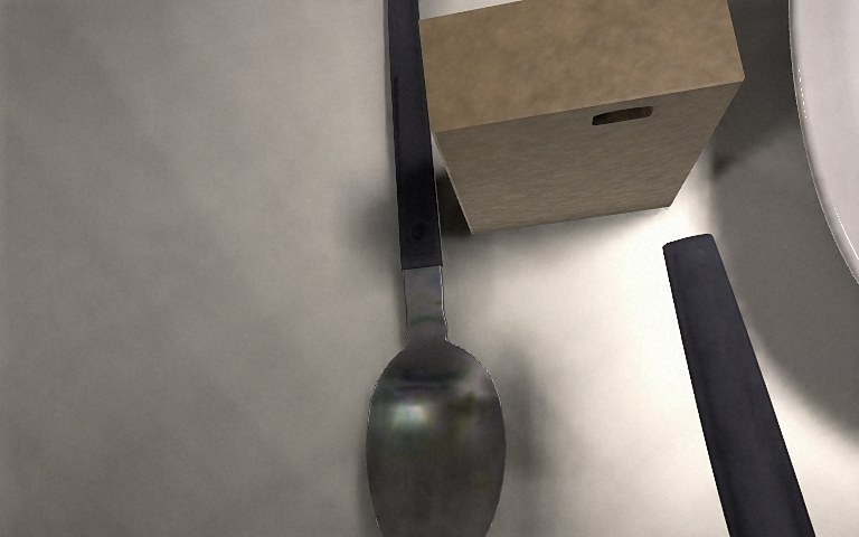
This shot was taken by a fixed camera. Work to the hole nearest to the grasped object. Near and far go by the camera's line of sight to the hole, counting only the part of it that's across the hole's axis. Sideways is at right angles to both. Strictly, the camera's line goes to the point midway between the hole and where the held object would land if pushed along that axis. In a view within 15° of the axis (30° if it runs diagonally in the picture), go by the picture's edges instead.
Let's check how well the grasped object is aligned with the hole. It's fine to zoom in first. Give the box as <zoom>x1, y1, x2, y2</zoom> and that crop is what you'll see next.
<zoom>329, 0, 859, 530</zoom>
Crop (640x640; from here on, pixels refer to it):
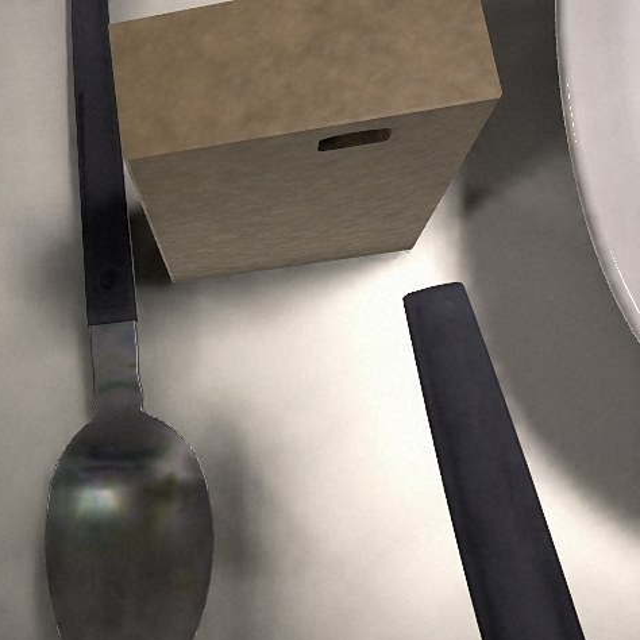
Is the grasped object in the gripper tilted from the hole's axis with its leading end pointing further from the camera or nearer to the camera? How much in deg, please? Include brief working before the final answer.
If it were straight, the grasped object would be seen about 77° from end-on
It's seen about 67° from end-on
Its back end leans 77 - 67 = 10° nearer to the camera, so its leading end points further from the camera
=> 10° further
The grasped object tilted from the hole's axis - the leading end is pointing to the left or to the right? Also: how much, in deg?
4° left
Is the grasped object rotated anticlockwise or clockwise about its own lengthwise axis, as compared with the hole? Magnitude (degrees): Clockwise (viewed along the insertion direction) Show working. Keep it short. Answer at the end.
Across its leading end, its midline runs from [400, 294] to [462, 280]
Matched to the hole, that would run from [401, 292] to [461, 282]
So it's rolled about 12° anticlockwise
=> 12° anticlockwise
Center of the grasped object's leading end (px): [431, 287]
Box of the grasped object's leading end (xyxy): [400, 277, 462, 298]
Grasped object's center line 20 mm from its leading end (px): [466, 411]
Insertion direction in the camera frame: [-0.10, -0.97, 0.24]
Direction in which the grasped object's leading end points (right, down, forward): [-0.09, -0.91, 0.41]
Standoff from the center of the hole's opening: 27.2 mm
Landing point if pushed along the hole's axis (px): [398, 126]
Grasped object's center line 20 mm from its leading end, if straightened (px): [457, 417]
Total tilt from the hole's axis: 11°
